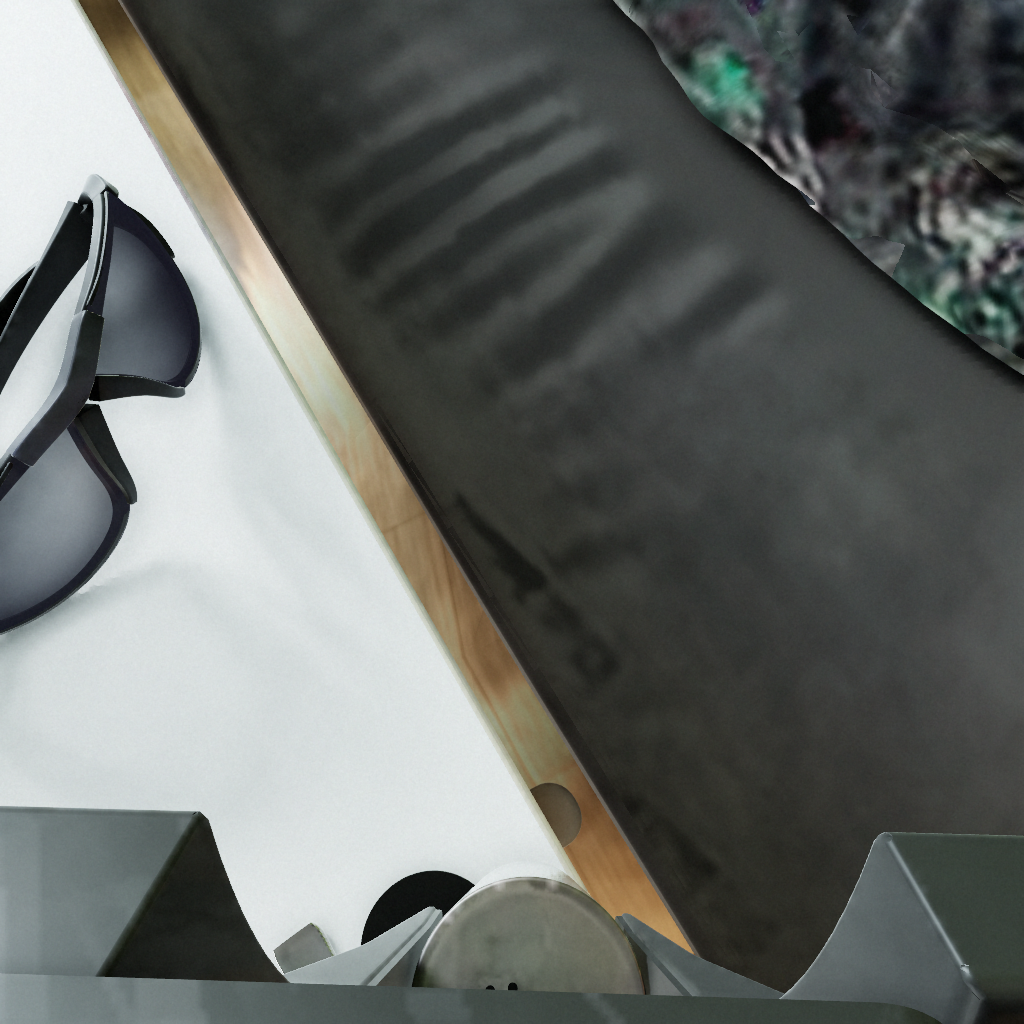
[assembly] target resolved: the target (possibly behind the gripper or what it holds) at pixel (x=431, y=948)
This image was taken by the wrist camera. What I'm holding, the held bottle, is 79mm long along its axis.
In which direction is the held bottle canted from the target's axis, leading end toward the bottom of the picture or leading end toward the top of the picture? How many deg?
4° down

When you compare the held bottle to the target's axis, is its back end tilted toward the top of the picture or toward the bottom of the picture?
Up

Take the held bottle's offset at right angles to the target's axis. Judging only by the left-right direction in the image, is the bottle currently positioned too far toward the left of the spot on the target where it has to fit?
No

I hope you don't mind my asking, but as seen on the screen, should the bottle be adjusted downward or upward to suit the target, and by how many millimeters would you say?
Downward, 2.8 mm

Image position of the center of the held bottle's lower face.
[527, 938]

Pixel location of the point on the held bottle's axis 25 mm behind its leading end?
[527, 953]

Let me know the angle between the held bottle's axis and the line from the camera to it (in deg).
6

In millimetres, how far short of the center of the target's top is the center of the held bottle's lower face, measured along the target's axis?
Hard to tell from nearly end-on: about 0 to 7 mm. A look from the side would help.

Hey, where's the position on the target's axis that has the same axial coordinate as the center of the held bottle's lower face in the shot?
[429, 951]

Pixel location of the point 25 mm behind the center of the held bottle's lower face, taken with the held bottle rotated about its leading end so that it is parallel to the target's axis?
[525, 964]

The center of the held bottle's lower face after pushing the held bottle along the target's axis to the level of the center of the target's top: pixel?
[527, 935]
